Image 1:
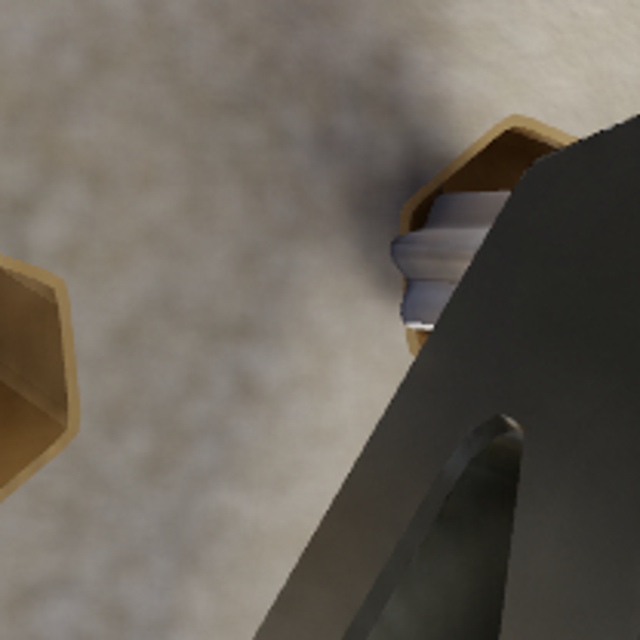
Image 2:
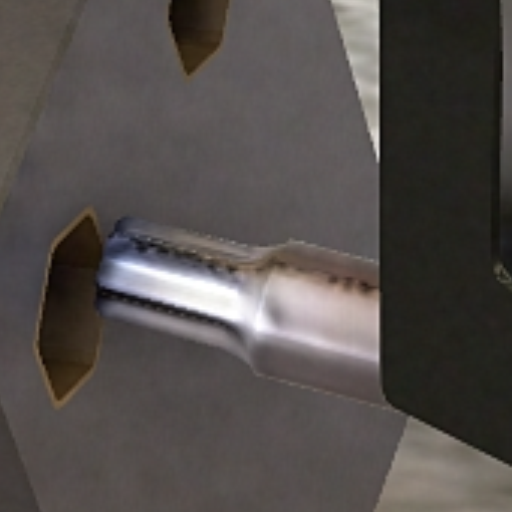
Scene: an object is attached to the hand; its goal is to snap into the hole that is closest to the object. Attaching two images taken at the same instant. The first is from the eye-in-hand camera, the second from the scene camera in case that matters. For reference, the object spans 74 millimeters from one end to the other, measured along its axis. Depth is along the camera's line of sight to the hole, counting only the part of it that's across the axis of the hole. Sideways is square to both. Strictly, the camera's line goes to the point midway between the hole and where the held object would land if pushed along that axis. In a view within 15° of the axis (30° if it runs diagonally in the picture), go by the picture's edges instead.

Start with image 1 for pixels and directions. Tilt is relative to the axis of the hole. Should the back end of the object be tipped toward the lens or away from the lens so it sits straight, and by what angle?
Away from the lens, 8°

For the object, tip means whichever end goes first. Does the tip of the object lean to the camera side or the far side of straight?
It leans to the far side, by 8°.

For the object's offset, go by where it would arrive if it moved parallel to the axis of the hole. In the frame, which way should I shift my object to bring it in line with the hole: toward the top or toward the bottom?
top

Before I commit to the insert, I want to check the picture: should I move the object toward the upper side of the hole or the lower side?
Move it toward the upper side in the picture.

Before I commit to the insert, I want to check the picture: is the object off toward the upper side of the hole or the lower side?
It's off toward the lower side in the picture.

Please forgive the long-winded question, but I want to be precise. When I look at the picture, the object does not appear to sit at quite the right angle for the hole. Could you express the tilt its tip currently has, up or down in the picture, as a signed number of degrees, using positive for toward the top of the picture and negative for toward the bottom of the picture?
-11°

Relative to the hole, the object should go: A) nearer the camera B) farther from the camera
B

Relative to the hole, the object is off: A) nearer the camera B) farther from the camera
A
